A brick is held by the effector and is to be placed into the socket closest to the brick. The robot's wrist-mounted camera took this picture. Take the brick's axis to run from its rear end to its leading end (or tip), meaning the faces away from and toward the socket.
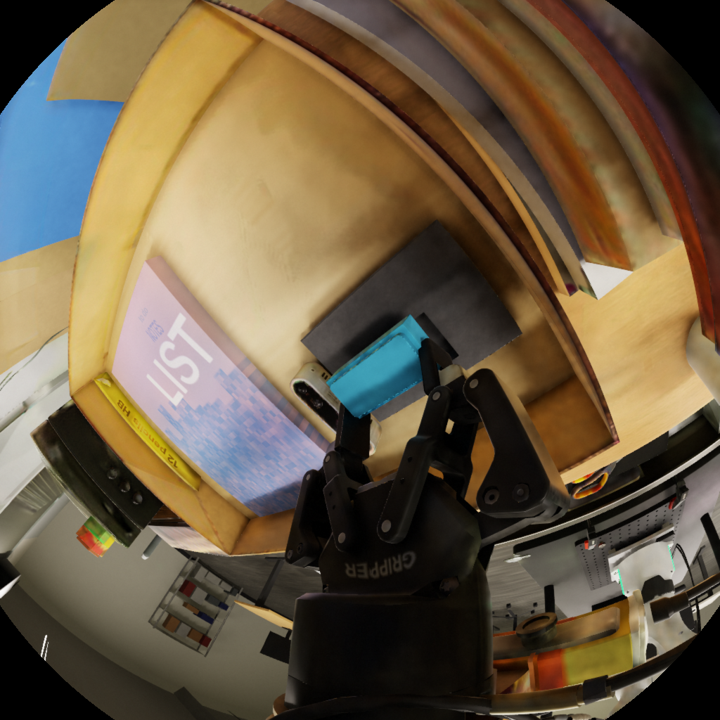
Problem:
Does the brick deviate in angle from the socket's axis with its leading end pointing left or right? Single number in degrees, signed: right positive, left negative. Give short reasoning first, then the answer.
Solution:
Leading end at [387, 363]
20 mm back along its center line: [377, 377]
If it were straight, that would be at [381, 379]
The difference has a component of 3.8 px left
At about 1.76 px/mm, that's 3.8 / 1.76 = 2.2 mm
Its rear end leans asin(2.2 / 20) = 6° that way, so its leading end points right
Answer: 6
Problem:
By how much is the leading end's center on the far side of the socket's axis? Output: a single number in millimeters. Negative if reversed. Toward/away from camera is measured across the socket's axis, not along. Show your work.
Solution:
Leading end at [387, 363], socket at [400, 363]
Gap along the axis ≈ 11.7 mm
Pushed straight in, it lands at [390, 354]
Its miss has a component of 4.6 px toward the camera
Scale that way ≈ 1.32 px/mm
Offset = 4.6 / 1.32 = 3.5 mm
Answer: -3.5
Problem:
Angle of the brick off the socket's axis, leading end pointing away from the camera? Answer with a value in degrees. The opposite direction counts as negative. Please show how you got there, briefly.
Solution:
Leading end at [387, 363]
20 mm back along its center line: [377, 377]
If it were straight, that would be at [381, 379]
The difference has a component of 0.9 px toward the camera
At about 1.47 px/mm, that's 0.9 / 1.47 = 0.6 mm
Its rear end leans asin(0.6 / 20) = 2° that way, so its leading end points away from the camera
Answer: 2
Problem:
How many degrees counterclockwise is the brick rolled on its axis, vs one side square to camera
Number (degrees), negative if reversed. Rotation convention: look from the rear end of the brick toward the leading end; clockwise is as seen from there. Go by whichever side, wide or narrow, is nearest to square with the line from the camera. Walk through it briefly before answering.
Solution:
Across its leading end, its midline runs from [371, 343] to [403, 382]
Square to the camera, that would run from [366, 349] to [408, 377]
So it's rolled about 19° clockwise
Answer: -19
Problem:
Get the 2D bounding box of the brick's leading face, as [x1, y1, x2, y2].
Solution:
[338, 313, 443, 404]
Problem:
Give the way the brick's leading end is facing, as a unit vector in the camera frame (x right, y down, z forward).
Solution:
[0.35, -0.40, 0.85]
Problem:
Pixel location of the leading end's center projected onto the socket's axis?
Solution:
[398, 371]
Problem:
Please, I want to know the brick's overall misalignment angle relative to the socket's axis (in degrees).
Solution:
6
